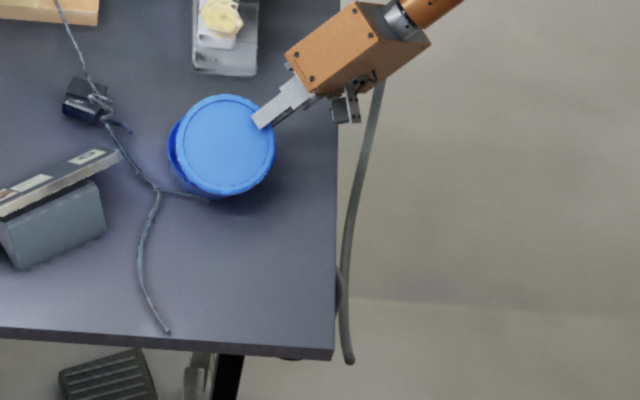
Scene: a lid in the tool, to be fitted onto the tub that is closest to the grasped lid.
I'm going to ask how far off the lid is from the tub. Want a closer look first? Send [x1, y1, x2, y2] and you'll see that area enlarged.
[120, 20, 310, 210]
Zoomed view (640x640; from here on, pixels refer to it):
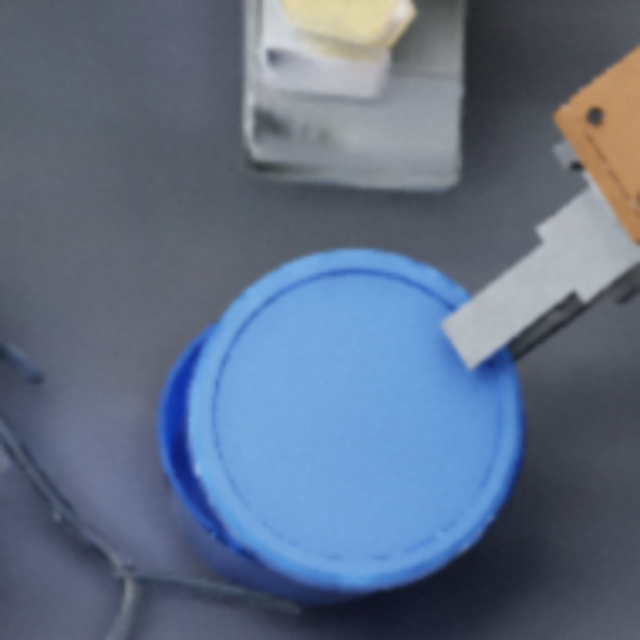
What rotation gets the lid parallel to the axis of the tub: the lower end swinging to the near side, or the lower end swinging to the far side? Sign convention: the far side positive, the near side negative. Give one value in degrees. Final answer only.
-11
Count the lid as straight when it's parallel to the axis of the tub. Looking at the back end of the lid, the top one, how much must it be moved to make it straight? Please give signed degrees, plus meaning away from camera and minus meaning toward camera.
+11°
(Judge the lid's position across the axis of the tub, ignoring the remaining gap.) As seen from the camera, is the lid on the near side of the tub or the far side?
near
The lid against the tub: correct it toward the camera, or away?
away
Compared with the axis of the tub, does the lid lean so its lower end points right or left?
Left
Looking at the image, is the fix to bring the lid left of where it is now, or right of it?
The fix is to bring it left.
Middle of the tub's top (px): [313, 428]
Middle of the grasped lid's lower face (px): [354, 423]
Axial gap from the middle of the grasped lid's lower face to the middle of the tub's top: 17 mm
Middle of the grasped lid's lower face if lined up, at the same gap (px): [318, 397]
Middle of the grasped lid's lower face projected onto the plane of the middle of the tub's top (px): [349, 454]
